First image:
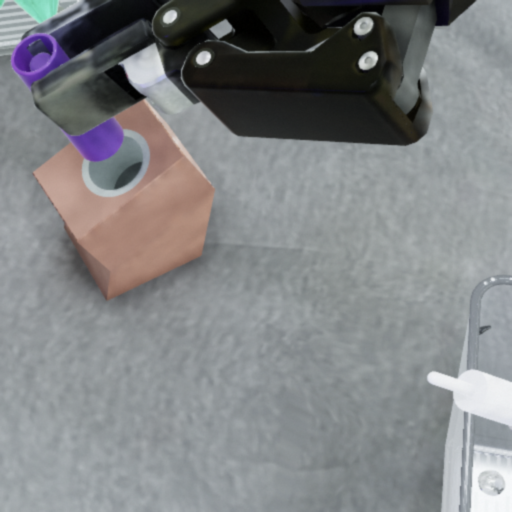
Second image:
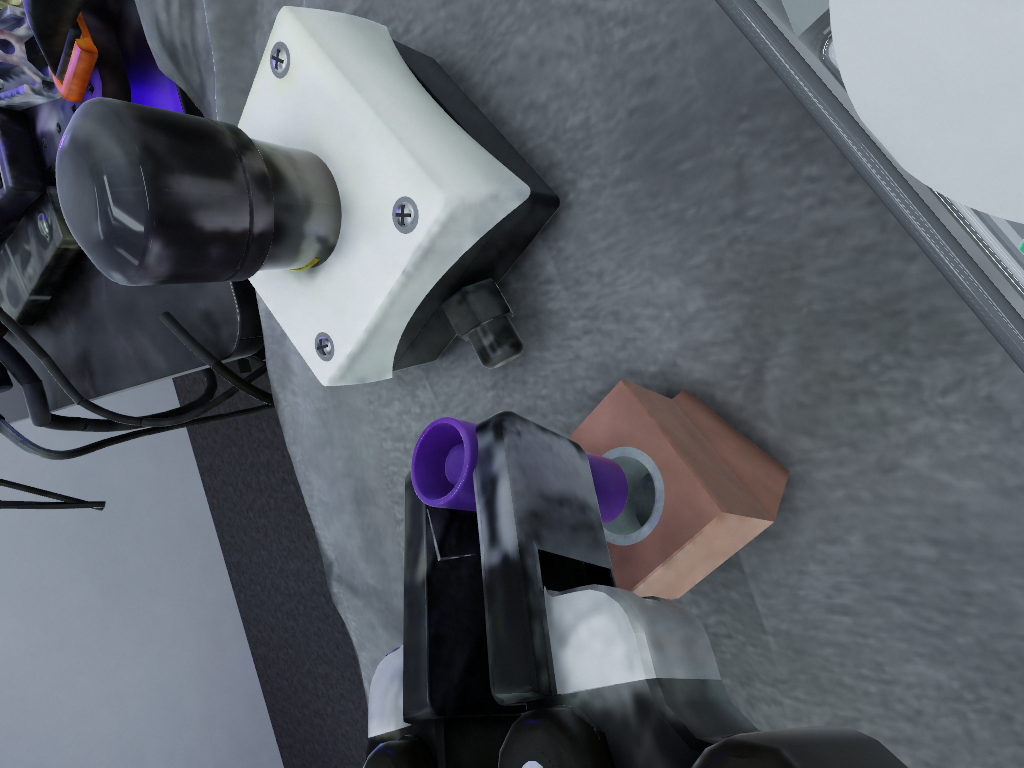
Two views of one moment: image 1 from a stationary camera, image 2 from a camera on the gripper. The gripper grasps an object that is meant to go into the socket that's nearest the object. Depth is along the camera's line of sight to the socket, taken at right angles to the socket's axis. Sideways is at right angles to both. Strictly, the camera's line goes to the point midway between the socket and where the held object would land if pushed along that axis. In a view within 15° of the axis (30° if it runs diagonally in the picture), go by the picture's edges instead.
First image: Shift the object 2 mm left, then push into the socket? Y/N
No. Tilt the object's back end 4.4° left and 3.2° to the near side, pivoting on its leading end. Then make that move, and push it straight in.
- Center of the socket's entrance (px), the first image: (115, 162)
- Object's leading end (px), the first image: (101, 141)
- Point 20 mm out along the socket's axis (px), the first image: (85, 132)
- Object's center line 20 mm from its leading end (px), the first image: (72, 103)
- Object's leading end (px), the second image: (599, 490)
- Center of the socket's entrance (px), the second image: (621, 494)
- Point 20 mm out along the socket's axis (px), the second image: (562, 484)
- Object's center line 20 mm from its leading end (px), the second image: (539, 479)
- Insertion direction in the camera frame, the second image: [0.73, 0.24, 0.63]
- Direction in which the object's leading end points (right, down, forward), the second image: [0.67, 0.24, 0.70]
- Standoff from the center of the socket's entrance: 10 mm
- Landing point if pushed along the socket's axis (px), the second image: (628, 495)
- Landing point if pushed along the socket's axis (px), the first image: (117, 156)
